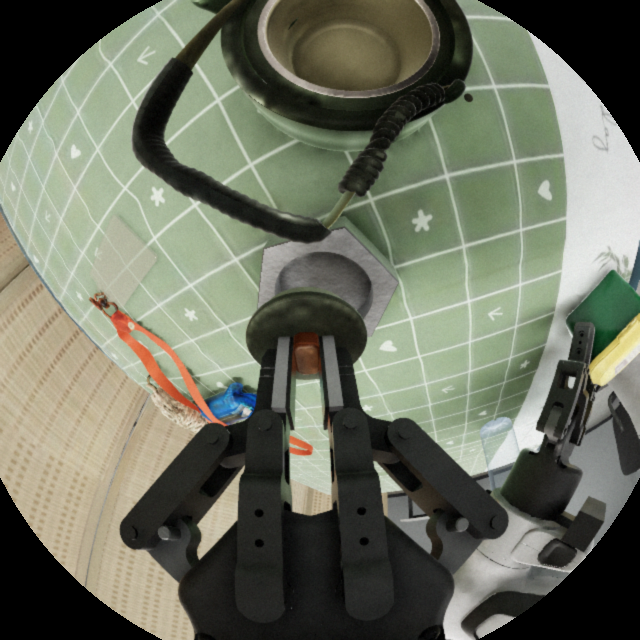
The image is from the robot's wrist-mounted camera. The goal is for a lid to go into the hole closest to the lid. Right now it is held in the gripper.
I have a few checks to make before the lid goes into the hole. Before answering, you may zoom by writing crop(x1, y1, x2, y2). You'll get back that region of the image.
crop(180, 220, 400, 440)
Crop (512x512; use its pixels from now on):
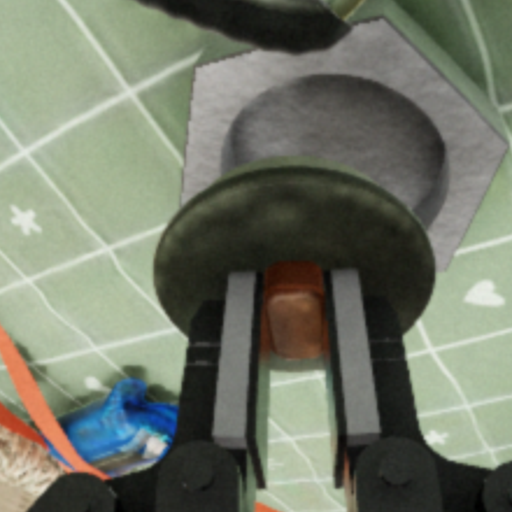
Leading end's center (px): [294, 245]
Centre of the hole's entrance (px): [333, 179]
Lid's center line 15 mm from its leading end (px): [294, 295]
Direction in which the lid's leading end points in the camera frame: [-0.05, -0.67, 0.75]
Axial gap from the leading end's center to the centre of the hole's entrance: 27.0 mm
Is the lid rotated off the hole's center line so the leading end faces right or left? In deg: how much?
7° left
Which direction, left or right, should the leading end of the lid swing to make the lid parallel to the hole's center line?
Right
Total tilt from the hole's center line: 7°
